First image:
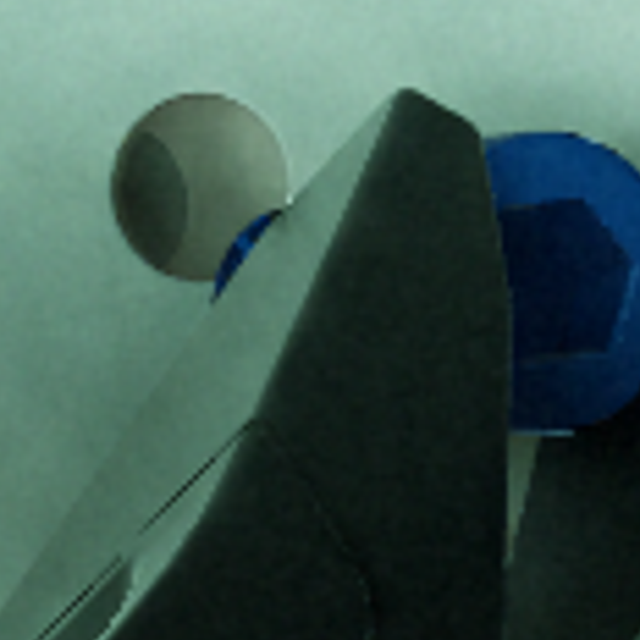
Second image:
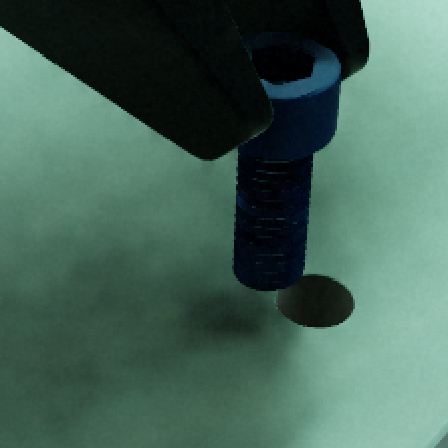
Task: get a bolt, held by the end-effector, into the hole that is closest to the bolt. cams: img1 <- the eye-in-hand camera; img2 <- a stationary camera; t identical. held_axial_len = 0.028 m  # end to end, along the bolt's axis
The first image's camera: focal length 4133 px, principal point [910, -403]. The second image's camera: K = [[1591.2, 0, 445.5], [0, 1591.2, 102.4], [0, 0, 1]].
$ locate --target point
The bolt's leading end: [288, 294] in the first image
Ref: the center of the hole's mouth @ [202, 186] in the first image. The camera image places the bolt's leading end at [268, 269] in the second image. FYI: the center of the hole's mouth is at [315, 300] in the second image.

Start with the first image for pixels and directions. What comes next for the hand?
Shift the bolt 0.006 m up in the image and 0.002 m closer to the camera. Then slide it straight in.
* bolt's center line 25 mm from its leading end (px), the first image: [520, 282]
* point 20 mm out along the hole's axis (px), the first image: [363, 154]
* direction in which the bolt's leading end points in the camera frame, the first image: [-0.52, 0.16, 0.84]
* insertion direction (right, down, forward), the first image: [-0.50, 0.19, 0.84]
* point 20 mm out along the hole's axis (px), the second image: [333, 163]
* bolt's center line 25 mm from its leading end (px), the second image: [279, 90]
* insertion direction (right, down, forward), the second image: [-0.14, 0.82, 0.56]
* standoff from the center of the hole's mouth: 0.005 m
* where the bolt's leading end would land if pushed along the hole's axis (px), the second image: [264, 302]
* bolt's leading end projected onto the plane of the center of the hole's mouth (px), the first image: [249, 299]
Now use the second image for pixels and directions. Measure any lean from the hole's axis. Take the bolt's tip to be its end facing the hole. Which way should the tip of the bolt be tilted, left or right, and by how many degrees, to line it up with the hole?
Left, 2 degrees
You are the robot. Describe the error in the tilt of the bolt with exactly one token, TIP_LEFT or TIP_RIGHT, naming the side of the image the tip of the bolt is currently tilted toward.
TIP_RIGHT
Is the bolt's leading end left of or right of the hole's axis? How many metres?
left, 0.006 m
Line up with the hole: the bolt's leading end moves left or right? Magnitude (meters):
right, 0.006 m
